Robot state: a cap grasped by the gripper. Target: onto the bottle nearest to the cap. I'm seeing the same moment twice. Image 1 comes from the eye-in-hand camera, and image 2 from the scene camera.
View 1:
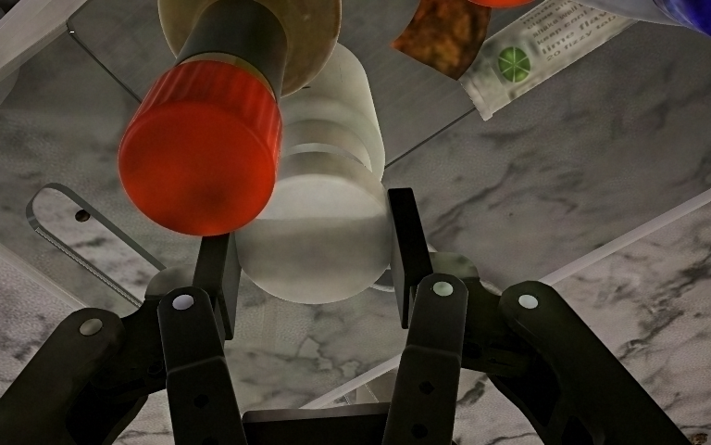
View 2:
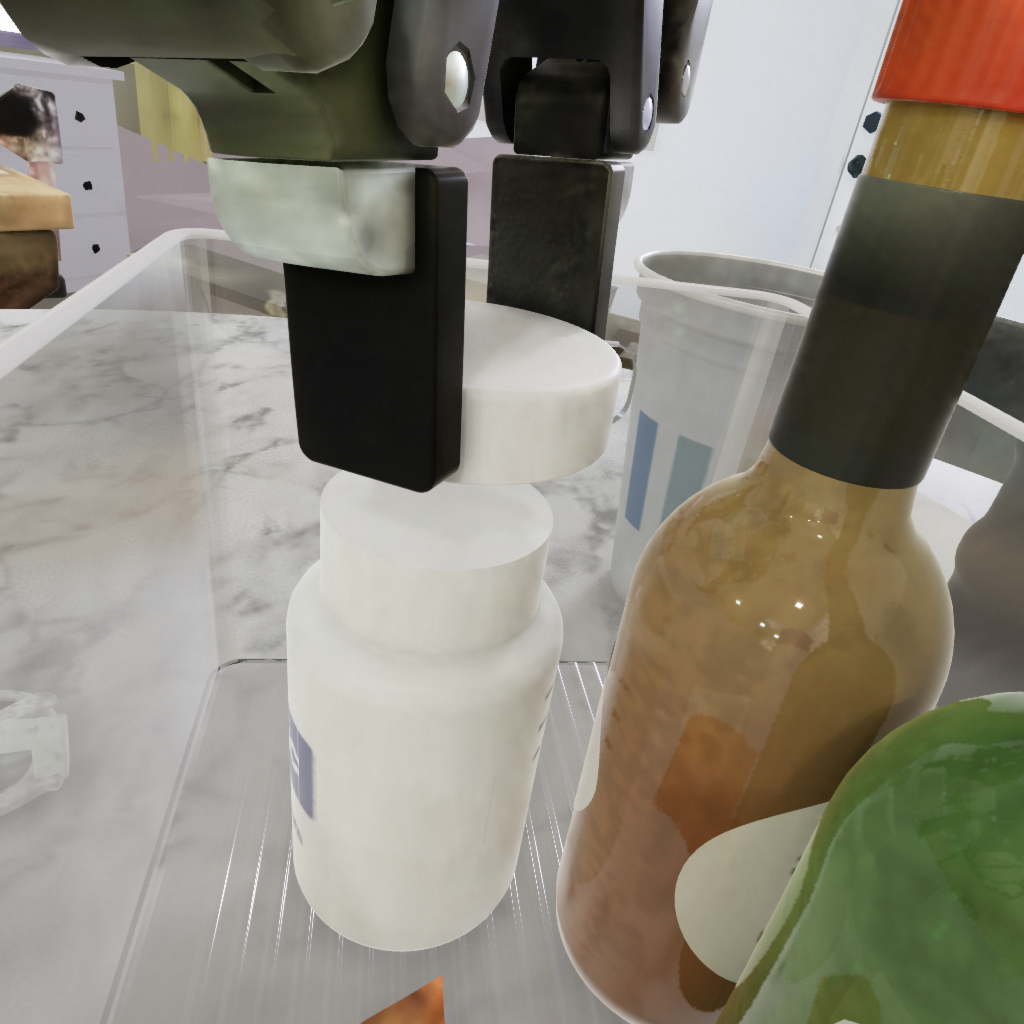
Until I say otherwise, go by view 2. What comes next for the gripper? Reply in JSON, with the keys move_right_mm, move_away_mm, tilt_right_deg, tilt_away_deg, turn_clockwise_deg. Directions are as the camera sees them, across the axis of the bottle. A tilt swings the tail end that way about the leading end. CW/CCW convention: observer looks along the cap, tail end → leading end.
{"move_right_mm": -2.8, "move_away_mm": 1.6, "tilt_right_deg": 0, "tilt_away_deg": 0, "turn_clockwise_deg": 0}
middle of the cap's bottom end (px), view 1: (315, 218)
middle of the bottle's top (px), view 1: (314, 197)
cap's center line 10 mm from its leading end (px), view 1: (315, 238)
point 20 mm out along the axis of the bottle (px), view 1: (315, 233)
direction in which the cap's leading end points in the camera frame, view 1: [-0.07, -0.57, 0.82]
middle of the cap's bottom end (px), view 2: (465, 419)
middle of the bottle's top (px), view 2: (439, 503)
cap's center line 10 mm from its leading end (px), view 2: (471, 359)
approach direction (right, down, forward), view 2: [-0.13, 0.86, 0.49]
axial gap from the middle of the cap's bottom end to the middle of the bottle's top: 17.0 mm
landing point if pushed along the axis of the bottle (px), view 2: (455, 509)
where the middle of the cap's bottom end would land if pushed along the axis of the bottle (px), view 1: (314, 189)
